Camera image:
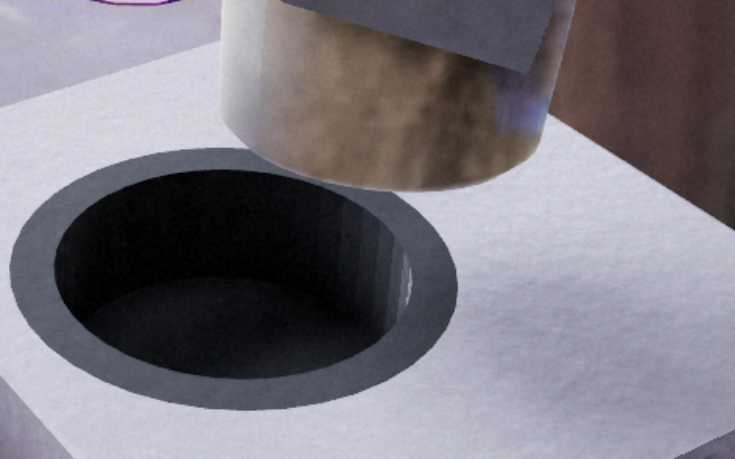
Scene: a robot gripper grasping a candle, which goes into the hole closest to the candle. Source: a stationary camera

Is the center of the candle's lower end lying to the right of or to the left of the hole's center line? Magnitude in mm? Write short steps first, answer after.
Leading end at [374, 134], hole at [231, 265]
Gap along the axis ≈ 16.5 mm
Pushed straight in, it lands at [363, 258]
Its miss has a component of 130.9 px to the right
Scale that way ≈ 9.0 px/mm
Offset = 130.9 / 9.0 = 14.5 mm
So: 14.5 mm right
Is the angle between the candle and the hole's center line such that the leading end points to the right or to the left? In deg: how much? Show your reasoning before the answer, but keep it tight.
Leading end at [374, 134]
10 mm back along its center line: [385, 47]
If it were straight, that would be at [382, 53]
The difference has a component of 3.4 px to the right
At about 9.65 px/mm, that's 3.4 / 9.65 = 0.4 mm
Its upper end leans asin(0.4 / 10) = 2° that way, so its leading end points to the left
So: 2° left
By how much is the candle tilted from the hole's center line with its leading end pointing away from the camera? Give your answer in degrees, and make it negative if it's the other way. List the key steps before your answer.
If it were straight, the candle would be seen about 59° from end-on
It's seen about 68° from end-on
Its upper end leans 68 - 59 = 9° further from the camera, so its leading end points nearer to the camera
So: -9
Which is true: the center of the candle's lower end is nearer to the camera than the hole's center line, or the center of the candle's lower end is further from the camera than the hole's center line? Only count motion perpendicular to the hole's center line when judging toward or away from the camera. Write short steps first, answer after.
Leading end at [374, 134], hole at [231, 265]
Gap along the axis ≈ 16.5 mm
Pushed straight in, it lands at [363, 258]
Its miss has a component of 17.0 px further from the camera
Scale that way ≈ 5.18 px/mm
Offset = 17.0 / 5.18 = 3.3 mm
So: further
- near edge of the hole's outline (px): [218, 378]
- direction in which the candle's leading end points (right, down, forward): [-0.04, 0.92, 0.39]
